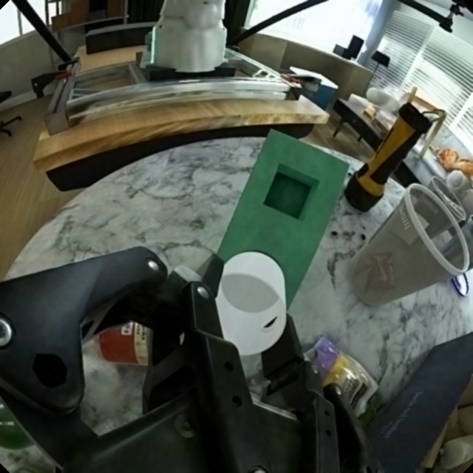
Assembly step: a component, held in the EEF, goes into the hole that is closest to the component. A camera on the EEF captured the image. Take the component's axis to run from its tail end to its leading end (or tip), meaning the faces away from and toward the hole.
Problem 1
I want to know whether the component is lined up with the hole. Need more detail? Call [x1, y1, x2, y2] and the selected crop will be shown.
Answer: [200, 230, 310, 340]
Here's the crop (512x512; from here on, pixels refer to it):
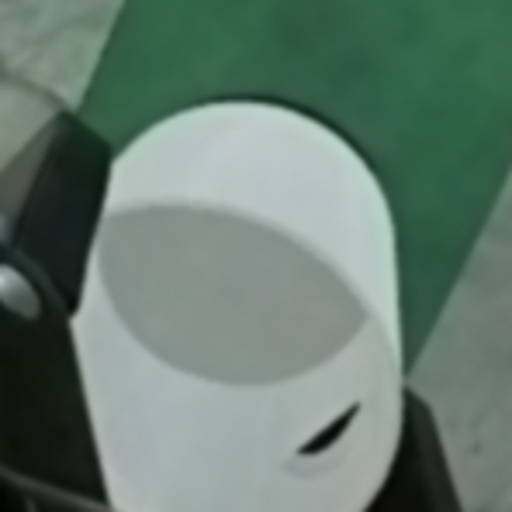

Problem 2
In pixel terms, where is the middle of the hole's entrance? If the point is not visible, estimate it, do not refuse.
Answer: (243, 242)

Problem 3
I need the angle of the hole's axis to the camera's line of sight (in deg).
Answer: 16

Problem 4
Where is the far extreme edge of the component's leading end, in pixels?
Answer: (220, 384)

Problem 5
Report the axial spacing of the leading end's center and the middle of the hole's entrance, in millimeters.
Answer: 12

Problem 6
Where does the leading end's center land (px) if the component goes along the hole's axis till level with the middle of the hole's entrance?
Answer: (243, 230)

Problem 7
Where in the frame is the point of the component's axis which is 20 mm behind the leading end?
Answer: (220, 302)

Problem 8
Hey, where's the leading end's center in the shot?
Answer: (240, 250)

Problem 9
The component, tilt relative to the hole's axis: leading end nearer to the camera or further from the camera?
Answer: nearer

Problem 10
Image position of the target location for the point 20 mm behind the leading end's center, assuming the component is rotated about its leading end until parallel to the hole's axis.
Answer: (233, 292)

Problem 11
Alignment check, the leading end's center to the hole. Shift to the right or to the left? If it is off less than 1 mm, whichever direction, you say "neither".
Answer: neither

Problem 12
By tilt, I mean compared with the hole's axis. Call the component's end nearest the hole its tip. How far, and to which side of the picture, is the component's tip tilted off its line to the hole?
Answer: 4° to the right
